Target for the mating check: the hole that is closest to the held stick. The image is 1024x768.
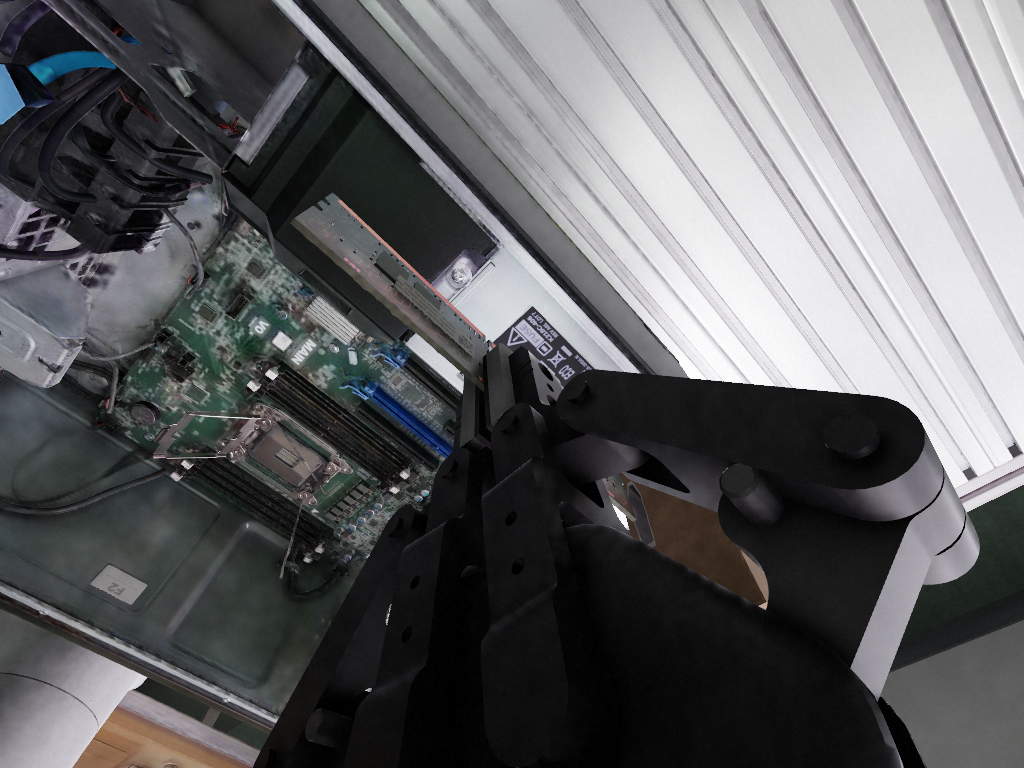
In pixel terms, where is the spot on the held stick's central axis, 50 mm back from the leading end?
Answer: [534, 406]
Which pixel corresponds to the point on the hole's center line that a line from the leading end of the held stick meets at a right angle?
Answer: [605, 481]
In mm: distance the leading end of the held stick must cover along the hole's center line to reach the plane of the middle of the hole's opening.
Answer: 21.2 mm
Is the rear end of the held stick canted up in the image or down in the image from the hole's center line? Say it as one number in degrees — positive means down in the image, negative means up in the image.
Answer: 0
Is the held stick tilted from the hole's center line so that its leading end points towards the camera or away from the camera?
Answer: Away
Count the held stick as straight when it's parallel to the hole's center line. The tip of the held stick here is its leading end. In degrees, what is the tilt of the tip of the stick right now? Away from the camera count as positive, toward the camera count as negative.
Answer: +6°
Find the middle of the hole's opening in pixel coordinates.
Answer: [638, 512]
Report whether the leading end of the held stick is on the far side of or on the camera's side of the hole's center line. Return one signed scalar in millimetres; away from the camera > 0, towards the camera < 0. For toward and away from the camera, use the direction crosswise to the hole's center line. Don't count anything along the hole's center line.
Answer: -10.9
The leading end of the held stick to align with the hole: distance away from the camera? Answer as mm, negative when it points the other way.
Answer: 10.9
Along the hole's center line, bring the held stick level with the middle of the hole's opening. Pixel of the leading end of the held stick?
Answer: [658, 520]
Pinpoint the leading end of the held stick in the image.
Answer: [623, 488]
